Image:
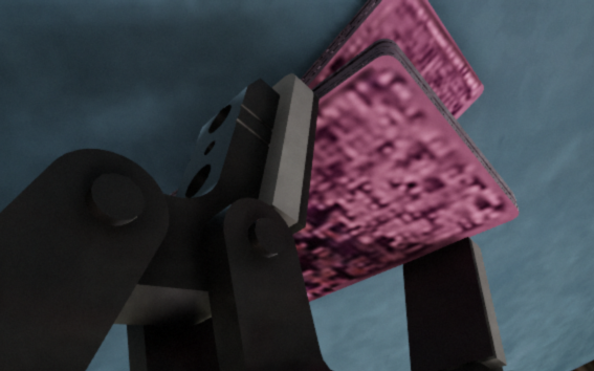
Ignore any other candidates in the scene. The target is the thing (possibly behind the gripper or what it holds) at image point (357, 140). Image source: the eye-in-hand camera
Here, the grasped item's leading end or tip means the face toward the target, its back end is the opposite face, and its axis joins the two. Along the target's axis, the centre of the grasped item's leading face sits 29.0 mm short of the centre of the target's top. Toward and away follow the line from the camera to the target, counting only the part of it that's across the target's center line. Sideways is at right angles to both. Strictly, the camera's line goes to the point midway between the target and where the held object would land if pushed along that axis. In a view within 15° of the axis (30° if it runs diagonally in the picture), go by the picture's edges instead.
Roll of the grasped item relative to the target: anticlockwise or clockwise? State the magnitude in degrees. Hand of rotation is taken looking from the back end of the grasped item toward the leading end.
0°
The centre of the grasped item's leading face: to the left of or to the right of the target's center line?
Left
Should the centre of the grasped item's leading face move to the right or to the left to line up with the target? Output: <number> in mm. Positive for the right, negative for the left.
22.5
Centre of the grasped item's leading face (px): (318, 208)
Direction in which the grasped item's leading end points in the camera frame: [0.04, -0.75, 0.65]
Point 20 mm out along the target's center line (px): (385, 172)
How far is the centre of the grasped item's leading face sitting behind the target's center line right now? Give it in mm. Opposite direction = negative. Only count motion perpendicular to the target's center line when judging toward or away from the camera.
-15.0
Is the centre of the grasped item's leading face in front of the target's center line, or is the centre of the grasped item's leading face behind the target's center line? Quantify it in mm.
In front, 15.0 mm
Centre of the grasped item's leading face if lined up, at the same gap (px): (400, 189)
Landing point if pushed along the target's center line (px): (283, 154)
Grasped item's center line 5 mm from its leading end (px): (316, 222)
